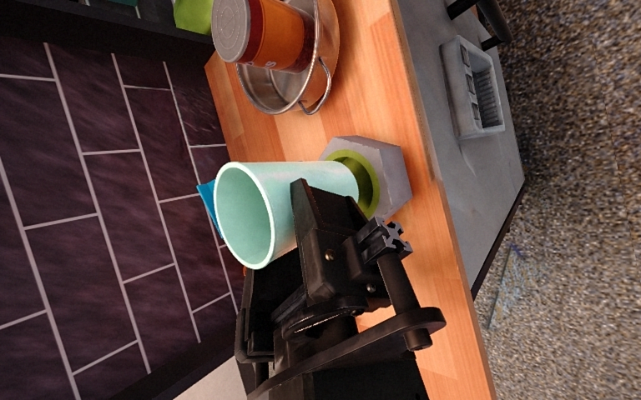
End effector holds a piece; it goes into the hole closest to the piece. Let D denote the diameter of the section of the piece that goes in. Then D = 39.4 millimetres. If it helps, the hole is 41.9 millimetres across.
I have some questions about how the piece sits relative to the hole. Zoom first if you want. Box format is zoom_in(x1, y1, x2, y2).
zoom_in(190, 120, 440, 370)
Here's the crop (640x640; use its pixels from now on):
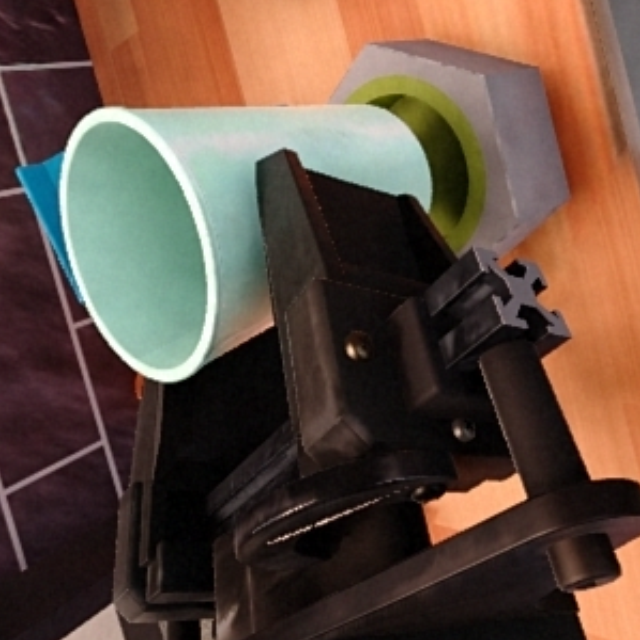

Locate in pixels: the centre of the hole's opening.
(398, 174)

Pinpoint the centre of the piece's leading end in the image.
(370, 180)

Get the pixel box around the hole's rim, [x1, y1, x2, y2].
[339, 93, 468, 250]

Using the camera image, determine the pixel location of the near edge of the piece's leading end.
(430, 162)

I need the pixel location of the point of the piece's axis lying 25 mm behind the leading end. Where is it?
(298, 200)

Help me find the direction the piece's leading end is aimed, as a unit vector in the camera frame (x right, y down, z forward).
[0.67, -0.20, 0.72]

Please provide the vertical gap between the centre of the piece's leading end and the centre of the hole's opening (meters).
0.014

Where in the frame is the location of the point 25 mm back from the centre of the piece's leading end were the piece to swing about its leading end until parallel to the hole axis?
(297, 202)

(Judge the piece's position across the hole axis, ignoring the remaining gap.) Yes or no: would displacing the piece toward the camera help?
No

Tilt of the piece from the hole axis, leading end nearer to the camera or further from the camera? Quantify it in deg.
1° further
